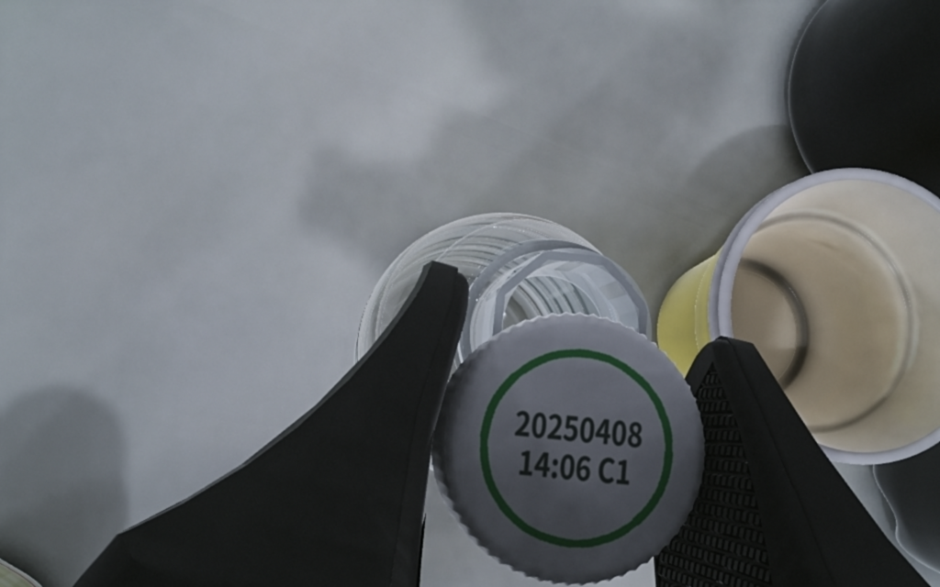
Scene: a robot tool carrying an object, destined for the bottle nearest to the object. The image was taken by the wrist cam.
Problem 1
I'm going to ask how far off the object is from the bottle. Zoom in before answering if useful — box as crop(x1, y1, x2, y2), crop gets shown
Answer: crop(270, 27, 830, 587)
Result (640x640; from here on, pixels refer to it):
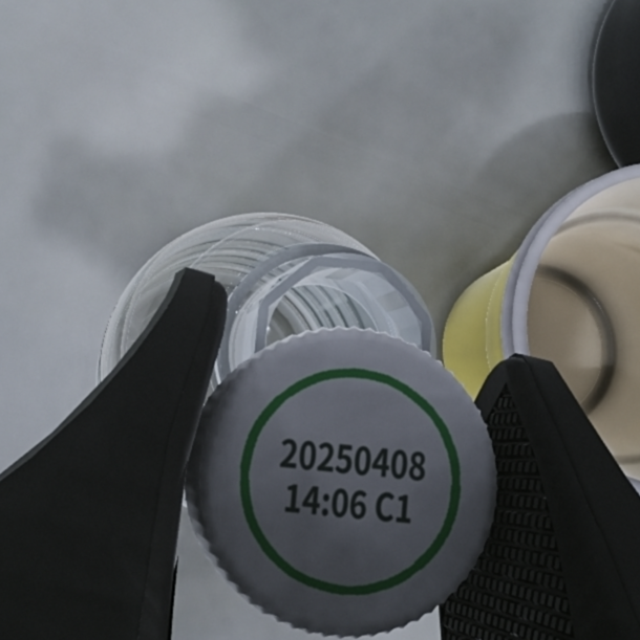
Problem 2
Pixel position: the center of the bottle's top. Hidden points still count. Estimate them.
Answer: [345, 346]
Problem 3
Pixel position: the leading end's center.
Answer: [324, 477]
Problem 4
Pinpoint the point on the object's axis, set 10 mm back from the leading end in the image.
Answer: [342, 479]
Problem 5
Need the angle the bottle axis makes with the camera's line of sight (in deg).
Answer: 13.6°
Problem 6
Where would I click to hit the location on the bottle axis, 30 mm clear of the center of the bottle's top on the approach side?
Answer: [408, 331]
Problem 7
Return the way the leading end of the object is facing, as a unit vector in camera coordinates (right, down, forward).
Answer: [-0.11, 0.12, 0.99]
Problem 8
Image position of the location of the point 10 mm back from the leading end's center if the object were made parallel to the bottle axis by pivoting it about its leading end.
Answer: [345, 482]
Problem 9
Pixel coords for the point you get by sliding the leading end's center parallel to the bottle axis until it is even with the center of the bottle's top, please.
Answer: [284, 467]
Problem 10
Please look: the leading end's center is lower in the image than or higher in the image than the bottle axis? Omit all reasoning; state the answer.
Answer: lower
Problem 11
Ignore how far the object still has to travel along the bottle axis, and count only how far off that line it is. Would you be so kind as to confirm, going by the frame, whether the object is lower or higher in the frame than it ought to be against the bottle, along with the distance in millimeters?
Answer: Lower, 15.9 mm
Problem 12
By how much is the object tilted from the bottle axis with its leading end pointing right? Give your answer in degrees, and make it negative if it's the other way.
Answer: 1.4
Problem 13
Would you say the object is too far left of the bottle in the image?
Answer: Yes
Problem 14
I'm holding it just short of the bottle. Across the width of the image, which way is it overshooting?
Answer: To the left.
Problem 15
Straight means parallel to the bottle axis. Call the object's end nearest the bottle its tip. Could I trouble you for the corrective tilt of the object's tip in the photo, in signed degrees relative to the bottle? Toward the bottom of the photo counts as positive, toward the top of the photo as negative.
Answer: -1.8°
